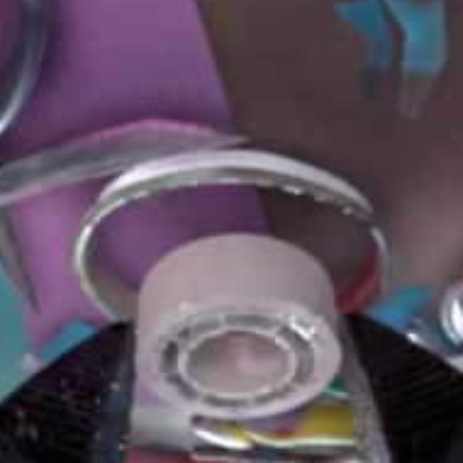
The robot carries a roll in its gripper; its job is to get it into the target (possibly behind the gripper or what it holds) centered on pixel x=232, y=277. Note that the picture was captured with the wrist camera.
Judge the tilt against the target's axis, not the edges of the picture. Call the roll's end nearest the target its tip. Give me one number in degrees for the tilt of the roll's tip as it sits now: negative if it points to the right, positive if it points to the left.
+3°

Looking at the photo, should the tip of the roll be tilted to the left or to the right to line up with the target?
To the right.

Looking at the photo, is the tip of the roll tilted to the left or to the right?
To the left.

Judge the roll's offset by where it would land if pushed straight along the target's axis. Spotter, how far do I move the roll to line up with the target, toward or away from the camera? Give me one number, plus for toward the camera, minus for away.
+3.9 mm

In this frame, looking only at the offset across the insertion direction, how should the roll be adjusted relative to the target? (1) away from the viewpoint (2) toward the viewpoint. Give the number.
2

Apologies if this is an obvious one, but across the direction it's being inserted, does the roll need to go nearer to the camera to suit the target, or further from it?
nearer

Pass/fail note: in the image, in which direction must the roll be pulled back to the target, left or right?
Left

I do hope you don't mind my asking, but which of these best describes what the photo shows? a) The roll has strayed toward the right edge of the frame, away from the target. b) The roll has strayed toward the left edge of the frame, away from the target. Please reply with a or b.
a

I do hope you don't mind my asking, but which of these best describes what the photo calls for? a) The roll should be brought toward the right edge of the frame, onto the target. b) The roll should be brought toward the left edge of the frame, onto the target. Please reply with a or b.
b

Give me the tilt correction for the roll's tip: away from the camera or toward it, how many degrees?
Toward the camera, 11°

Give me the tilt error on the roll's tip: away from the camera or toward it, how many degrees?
Away from the camera, 11°

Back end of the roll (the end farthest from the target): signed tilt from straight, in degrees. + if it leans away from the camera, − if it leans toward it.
-11°
